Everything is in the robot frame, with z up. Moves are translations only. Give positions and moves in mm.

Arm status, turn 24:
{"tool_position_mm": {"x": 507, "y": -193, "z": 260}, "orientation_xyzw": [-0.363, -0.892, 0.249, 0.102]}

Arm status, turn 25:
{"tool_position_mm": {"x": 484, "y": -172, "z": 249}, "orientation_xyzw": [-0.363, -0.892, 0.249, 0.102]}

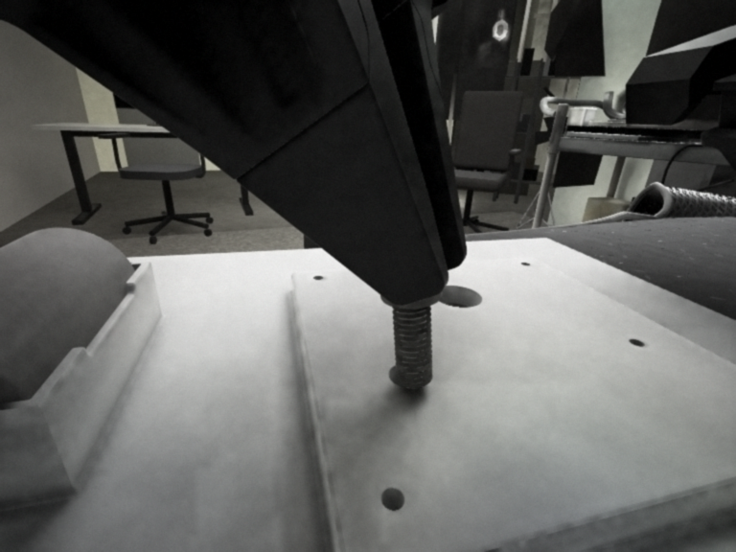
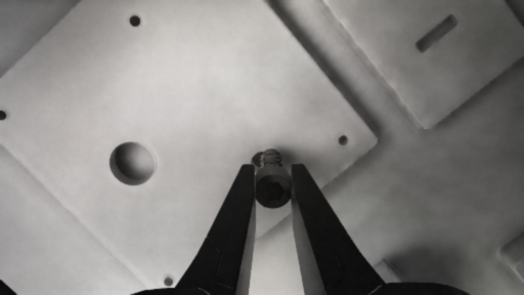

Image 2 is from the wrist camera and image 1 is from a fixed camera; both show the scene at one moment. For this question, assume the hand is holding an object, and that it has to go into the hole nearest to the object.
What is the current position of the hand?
{"x": 484, "y": -172, "z": 249}
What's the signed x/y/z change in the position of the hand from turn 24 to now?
{"x": -23, "y": 21, "z": -11}
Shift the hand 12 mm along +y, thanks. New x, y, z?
{"x": 484, "y": -160, "z": 249}
